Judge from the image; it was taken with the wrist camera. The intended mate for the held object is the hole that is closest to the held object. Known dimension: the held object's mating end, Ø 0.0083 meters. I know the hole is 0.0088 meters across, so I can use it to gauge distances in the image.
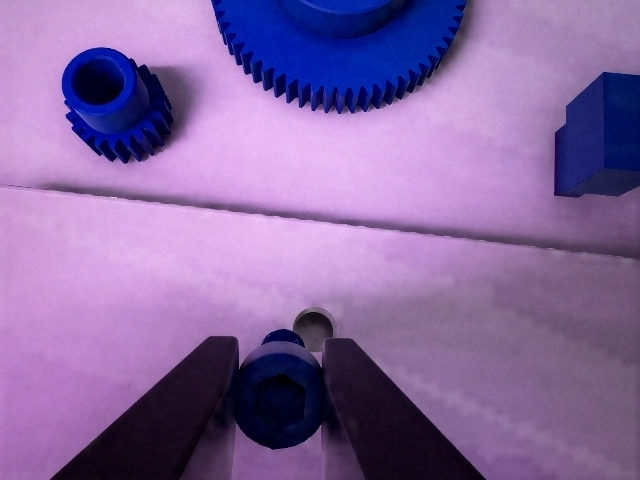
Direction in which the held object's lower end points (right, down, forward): [-0.04, -0.03, 1.00]
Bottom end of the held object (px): [282, 351]

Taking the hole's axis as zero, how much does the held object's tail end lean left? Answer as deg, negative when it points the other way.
0

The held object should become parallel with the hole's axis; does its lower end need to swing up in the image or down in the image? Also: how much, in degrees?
Down, 13°

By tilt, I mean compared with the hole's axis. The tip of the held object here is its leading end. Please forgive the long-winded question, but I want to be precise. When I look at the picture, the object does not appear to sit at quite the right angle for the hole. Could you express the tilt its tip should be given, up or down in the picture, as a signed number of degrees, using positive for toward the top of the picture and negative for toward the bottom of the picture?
-13°
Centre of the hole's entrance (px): [315, 329]
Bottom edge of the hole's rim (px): [315, 351]
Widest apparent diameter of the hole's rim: 44 px
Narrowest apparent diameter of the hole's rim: 43 px
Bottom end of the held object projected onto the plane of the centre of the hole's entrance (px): [284, 351]
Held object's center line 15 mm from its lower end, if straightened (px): [279, 351]
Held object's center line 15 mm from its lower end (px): [280, 373]

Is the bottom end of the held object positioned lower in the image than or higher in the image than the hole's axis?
Lower

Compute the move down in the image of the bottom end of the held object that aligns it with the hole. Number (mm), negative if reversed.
-4.4
